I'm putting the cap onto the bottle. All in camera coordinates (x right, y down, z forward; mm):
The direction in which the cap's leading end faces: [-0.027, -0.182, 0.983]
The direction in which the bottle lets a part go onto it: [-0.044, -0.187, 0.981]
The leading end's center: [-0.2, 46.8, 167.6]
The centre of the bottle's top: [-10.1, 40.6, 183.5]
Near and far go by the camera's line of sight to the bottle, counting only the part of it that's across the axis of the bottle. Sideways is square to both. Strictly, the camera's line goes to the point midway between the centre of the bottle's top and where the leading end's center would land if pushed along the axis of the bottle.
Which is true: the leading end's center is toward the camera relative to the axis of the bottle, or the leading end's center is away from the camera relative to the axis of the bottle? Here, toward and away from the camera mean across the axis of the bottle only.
Away
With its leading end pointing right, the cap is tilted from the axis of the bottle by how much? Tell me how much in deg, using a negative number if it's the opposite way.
1
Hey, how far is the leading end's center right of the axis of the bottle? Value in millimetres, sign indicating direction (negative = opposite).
9.1
